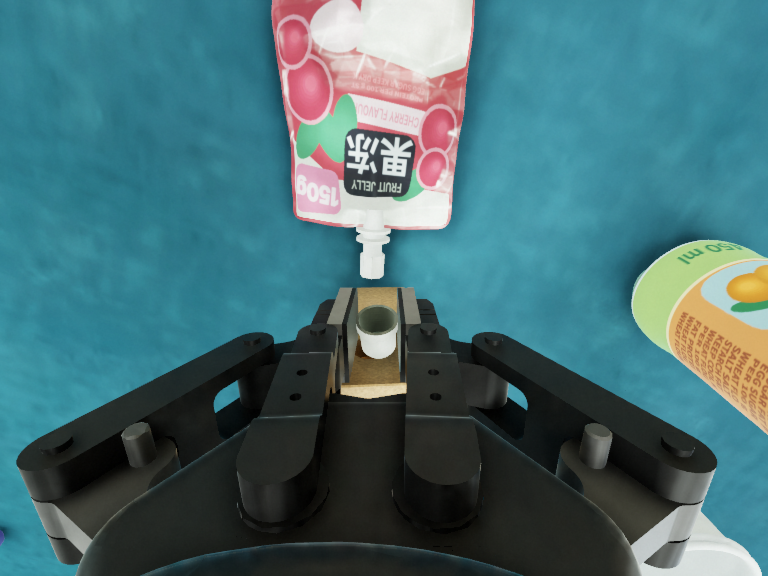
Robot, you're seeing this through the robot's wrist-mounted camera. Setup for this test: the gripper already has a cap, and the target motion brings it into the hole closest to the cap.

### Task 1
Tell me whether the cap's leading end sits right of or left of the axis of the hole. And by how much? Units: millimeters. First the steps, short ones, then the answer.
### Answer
Leading end at [379, 347], hole at [370, 347]
Gap along the axis ≈ 1.9 mm
Pushed straight in, it lands at [378, 351]
Its miss has a component of 8.8 px right
Scale that way ≈ 2.35 px/mm
Offset = 8.8 / 2.35 = 3.7 mm
Answer: 3.7 mm right
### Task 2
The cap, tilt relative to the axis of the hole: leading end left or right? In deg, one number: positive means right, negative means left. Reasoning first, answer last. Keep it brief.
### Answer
Leading end at [379, 347]
10 mm back along its center line: [377, 331]
If it were straight, that would be at [379, 326]
The difference has a component of 1.6 px left
At about 2.45 px/mm, that's 1.6 / 2.45 = 0.7 mm
Its back end leans asin(0.7 / 10) = 4° that way, so its leading end points right
Answer: 4
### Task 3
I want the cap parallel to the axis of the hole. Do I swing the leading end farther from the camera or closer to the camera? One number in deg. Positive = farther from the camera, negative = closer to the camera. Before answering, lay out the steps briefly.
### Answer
Leading end at [379, 347]
10 mm back along its center line: [377, 331]
If it were straight, that would be at [379, 326]
The difference has a component of 3.6 px closer to the camera
At about 1.23 px/mm, that's 3.6 / 1.23 = 2.9 mm
Its back end leans asin(2.9 / 10) = 17° that way, so its leading end points farther from the camera
Answer: -17
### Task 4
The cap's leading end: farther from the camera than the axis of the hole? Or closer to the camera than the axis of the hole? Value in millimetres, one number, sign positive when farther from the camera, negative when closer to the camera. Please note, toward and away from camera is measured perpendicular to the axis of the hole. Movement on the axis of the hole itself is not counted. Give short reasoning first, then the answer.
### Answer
Leading end at [379, 347], hole at [370, 347]
Gap along the axis ≈ 1.9 mm
Pushed straight in, it lands at [378, 351]
Its miss has a component of 3.4 px closer to the camera
Scale that way ≈ 1.29 px/mm
Offset = 3.4 / 1.29 = 2.6 mm
Answer: -2.6
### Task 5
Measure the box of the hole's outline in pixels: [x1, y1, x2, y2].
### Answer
[350, 337, 389, 359]
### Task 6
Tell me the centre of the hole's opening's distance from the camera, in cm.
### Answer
16.9 cm
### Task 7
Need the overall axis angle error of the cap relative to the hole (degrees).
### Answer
18
